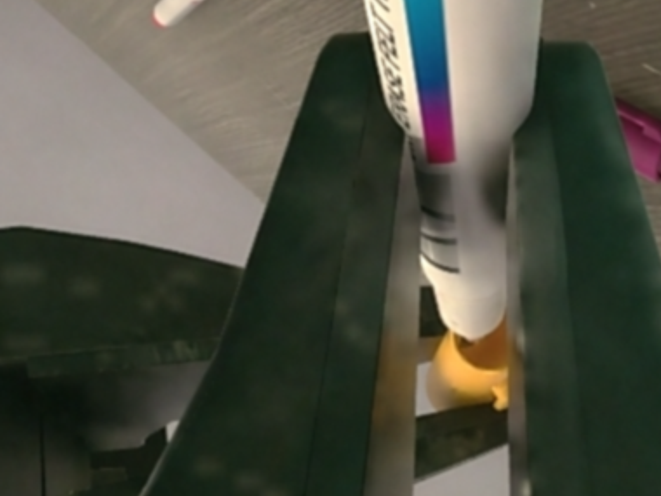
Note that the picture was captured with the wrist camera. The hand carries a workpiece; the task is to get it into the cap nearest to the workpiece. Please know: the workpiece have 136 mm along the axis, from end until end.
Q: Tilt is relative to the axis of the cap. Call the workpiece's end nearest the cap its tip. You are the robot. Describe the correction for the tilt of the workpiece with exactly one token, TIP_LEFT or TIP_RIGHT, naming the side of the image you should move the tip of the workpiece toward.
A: TIP_LEFT

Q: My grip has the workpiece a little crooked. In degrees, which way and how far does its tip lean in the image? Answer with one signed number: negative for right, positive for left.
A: -7°

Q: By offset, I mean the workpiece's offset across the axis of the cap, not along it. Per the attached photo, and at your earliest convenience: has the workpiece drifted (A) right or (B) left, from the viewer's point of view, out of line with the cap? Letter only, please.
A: B

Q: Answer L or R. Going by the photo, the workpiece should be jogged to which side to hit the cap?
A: R

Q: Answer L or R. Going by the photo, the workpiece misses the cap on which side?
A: L
